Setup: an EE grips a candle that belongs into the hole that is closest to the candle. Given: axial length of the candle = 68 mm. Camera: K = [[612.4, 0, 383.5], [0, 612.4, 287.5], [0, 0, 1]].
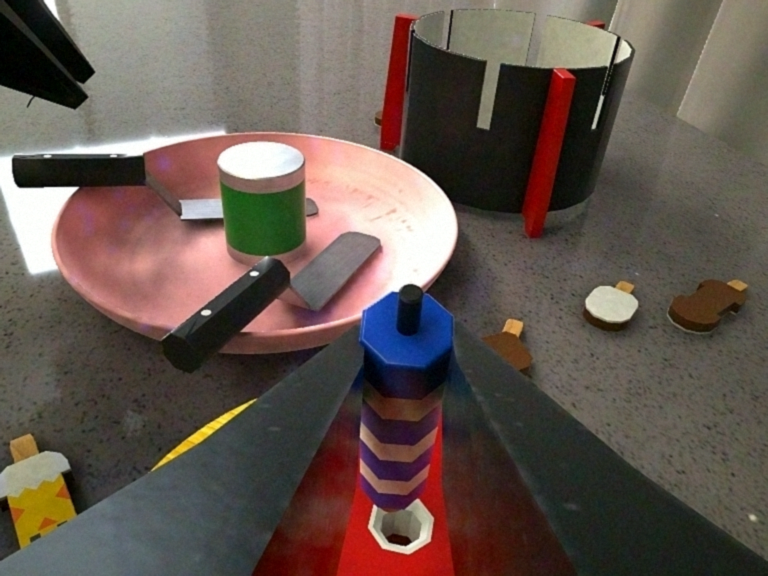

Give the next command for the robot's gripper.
Swing the candle's rear end 15° to the far side, pivoting on its lower end. Shift the candle 2.9 mm right and 4.1 mm to the far side. Then slide it straight in.
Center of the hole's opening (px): (401, 522)
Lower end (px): (390, 499)
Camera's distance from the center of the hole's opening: 14.7 cm
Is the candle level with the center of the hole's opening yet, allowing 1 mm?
No
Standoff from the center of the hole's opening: 14.1 mm
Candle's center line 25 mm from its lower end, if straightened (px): (400, 416)
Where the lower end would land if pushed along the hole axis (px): (386, 537)
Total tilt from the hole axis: 15°
